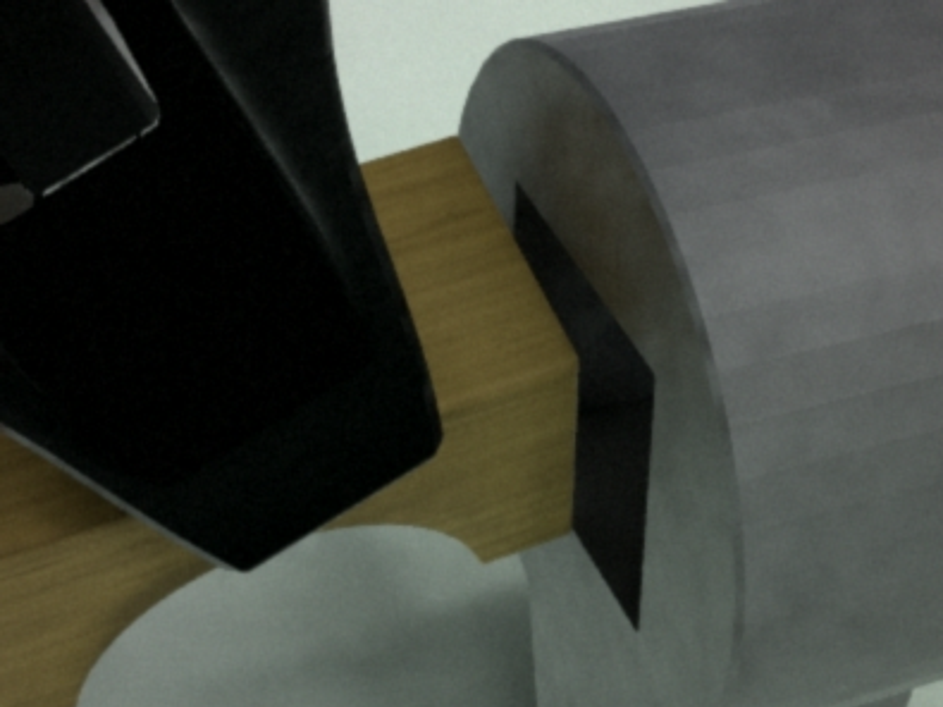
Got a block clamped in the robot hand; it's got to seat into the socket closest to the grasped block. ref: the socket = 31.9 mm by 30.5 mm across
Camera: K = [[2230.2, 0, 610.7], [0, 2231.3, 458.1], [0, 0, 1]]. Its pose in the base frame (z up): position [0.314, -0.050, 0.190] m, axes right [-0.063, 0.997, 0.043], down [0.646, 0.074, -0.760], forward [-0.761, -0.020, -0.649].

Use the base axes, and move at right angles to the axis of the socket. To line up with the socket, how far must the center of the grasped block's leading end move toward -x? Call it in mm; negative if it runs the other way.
-8
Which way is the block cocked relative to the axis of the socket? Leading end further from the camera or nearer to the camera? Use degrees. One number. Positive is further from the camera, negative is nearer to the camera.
-4
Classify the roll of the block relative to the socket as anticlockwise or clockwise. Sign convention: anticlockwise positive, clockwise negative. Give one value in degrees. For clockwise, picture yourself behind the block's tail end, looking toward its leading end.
-14
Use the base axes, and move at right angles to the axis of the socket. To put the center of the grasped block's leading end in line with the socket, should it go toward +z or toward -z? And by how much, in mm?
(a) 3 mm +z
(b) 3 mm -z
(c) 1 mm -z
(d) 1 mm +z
b
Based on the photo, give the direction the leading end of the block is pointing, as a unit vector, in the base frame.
[-0.46, 0.88, 0.11]
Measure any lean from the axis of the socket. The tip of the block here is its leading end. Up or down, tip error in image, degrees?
Up 5°
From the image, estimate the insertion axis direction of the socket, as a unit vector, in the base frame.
[-0.46, 0.89, 0.00]
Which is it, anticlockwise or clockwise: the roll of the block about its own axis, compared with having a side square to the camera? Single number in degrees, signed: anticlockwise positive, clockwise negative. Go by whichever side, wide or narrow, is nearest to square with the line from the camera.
35
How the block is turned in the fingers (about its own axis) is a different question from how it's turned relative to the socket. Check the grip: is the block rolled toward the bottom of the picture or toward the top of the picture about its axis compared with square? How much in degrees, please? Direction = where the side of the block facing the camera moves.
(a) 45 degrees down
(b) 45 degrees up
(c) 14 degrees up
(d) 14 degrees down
d
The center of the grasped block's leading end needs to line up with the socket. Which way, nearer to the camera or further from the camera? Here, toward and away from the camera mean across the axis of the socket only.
nearer
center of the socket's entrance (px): (576, 405)
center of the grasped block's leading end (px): (515, 337)
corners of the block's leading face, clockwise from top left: (455, 131), (581, 363), (573, 535), (461, 315)
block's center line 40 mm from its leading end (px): (103, 472)
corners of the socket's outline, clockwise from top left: (514, 177), (656, 375), (638, 636), (511, 430)
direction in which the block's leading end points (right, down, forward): [0.91, -0.32, 0.26]
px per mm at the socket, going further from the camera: 3.5
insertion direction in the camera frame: [0.92, -0.23, 0.33]
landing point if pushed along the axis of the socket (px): (542, 331)
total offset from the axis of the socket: 9 mm
